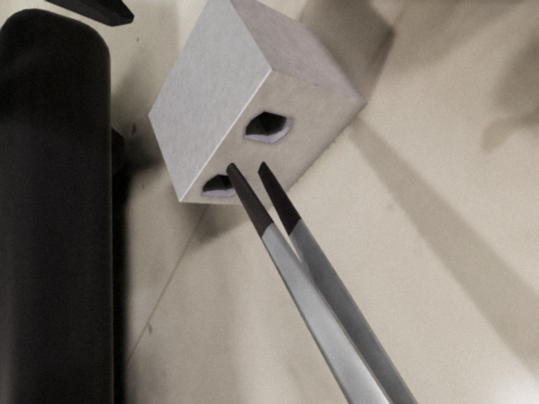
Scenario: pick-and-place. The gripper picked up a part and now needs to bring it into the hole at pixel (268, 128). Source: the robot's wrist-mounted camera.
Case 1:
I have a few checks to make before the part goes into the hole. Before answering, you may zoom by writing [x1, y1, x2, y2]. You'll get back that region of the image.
[130, 10, 400, 280]
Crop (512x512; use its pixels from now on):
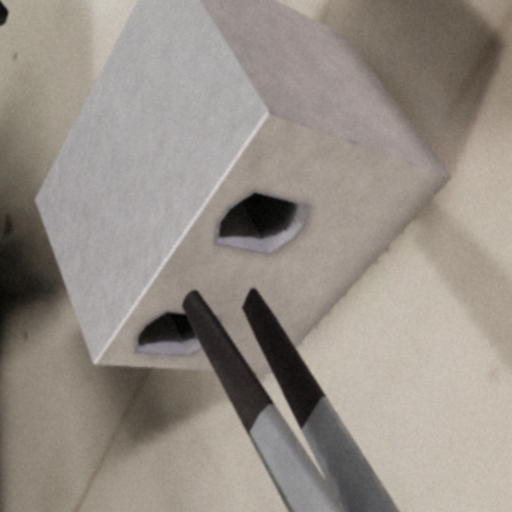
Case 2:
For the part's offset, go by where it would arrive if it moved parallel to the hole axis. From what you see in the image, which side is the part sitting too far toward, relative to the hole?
The left
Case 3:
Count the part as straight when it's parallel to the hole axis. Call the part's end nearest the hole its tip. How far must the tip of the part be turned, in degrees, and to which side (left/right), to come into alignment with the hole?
4 degrees, right
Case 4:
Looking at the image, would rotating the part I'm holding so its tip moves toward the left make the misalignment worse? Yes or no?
Yes
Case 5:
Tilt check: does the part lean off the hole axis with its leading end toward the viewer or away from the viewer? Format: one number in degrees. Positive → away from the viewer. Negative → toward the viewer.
4
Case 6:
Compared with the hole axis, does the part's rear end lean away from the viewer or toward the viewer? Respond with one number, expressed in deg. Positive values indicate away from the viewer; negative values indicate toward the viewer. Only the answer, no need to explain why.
-4
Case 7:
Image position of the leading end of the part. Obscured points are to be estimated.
(220, 299)
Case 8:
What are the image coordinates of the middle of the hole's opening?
(262, 224)
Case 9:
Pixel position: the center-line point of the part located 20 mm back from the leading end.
(263, 374)
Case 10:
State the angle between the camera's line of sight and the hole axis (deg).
52
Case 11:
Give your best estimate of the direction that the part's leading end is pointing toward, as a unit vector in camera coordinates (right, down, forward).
[-0.43, -0.73, 0.53]
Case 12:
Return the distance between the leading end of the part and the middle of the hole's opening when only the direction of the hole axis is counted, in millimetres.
13
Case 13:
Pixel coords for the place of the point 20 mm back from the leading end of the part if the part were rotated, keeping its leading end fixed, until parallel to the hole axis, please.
(259, 380)
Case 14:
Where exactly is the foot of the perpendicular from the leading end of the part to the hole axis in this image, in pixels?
(287, 269)
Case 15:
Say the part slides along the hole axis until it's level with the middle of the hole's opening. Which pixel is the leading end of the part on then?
(197, 252)
